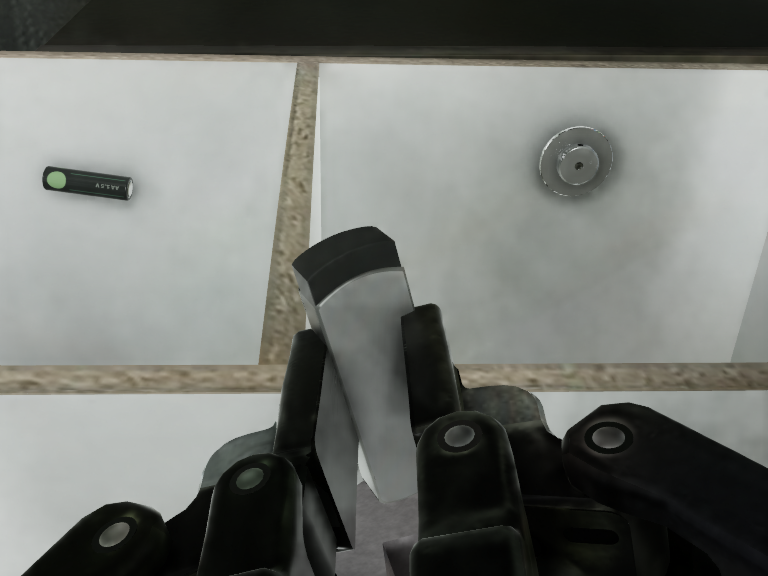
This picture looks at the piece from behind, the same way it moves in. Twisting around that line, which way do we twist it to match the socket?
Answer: Clockwise.

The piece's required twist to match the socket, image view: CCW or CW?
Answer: CW

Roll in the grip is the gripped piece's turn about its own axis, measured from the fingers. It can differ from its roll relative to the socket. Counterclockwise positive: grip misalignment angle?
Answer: +24°

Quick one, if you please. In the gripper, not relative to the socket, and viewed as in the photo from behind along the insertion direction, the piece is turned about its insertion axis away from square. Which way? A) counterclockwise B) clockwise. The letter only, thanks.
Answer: A

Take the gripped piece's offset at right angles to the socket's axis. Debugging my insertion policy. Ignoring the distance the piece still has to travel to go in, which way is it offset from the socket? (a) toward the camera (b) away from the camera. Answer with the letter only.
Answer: a

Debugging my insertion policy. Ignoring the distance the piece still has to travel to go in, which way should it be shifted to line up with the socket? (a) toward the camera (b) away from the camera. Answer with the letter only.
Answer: b

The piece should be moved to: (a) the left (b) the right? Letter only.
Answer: a
